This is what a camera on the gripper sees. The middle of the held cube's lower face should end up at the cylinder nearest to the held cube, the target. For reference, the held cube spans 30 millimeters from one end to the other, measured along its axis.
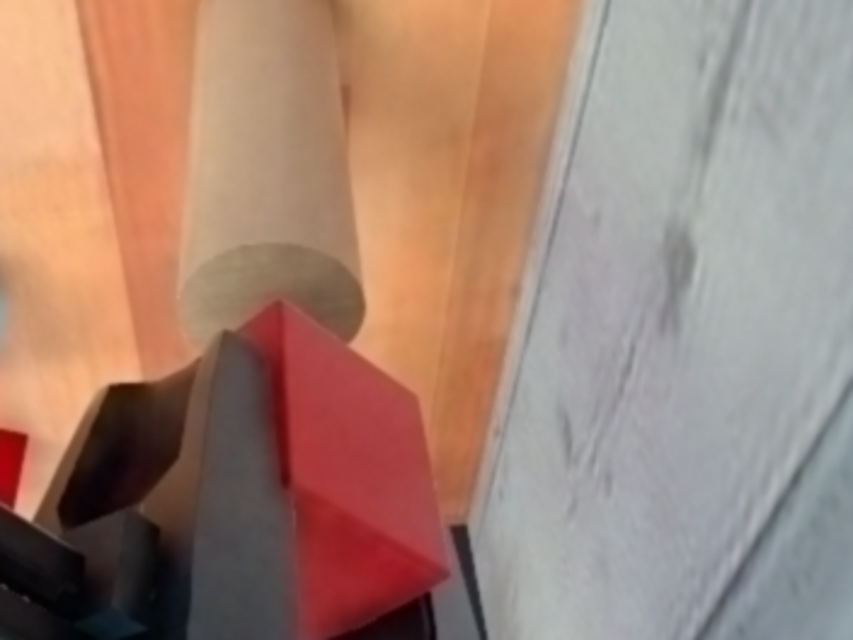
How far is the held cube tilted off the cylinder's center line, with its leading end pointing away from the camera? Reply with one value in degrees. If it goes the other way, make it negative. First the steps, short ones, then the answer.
Leading end at [278, 398]
10 mm back along its center line: [280, 453]
If it were straight, that would be at [279, 454]
The difference has a component of 1.5 px closer to the camera
At about 4.29 px/mm, that's 1.5 / 4.29 = 0.3 mm
Its tail end leans asin(0.3 / 10) = 2° that way, so its leading end points farther from the camera
So: 2
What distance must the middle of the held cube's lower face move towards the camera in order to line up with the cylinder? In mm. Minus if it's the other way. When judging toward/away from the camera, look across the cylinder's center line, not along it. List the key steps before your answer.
Leading end at [278, 398], cylinder at [271, 312]
Gap along the axis ≈ 14.0 mm
Pushed straight on, it lands at [276, 328]
Its miss has a component of 15.6 px farther from the camera
Scale that way ≈ 4.45 px/mm
Offset = 15.6 / 4.45 = 3.5 mm
So: 3.5
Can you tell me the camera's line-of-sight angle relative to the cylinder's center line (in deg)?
46
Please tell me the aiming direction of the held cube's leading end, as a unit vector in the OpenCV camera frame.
[-0.04, -0.67, 0.74]
